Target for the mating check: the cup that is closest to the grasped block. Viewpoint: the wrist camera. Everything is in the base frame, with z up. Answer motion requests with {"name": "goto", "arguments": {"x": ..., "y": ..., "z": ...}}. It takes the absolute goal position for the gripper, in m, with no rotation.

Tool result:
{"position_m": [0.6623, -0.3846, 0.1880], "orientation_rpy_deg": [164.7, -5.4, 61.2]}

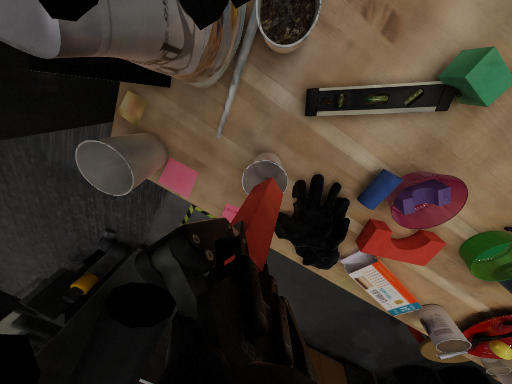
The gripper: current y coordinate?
-0.3846
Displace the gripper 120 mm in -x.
{"name": "goto", "arguments": {"x": 0.5423, "y": -0.3846, "z": 0.1880}}
